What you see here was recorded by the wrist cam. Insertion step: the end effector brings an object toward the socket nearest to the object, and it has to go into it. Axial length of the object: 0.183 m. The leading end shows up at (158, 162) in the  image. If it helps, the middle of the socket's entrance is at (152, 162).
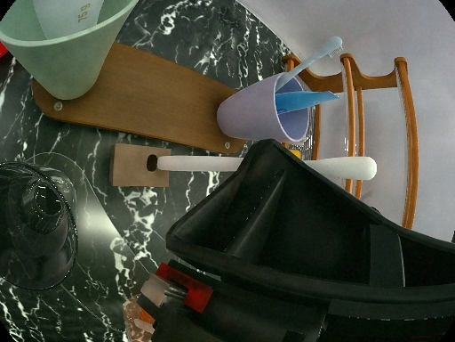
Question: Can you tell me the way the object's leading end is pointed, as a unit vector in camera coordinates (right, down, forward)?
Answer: [-0.80, -0.04, 0.60]
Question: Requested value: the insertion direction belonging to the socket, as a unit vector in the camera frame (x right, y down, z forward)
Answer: [-0.65, -0.06, 0.76]
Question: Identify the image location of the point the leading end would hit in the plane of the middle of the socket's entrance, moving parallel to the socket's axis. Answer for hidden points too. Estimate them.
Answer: (158, 162)
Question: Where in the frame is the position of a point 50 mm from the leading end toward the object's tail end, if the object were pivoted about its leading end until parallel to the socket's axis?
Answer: (178, 164)
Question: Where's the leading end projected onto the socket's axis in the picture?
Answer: (152, 162)
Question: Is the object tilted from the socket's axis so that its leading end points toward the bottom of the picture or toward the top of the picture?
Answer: Down
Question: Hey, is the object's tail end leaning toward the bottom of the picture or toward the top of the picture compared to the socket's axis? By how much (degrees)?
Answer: Up, 2°
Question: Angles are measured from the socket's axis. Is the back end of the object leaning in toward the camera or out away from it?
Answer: away
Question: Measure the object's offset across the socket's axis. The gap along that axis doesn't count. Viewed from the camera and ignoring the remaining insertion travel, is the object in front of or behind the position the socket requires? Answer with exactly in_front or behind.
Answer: behind
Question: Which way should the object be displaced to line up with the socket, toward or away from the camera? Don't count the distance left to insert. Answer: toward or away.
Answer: toward
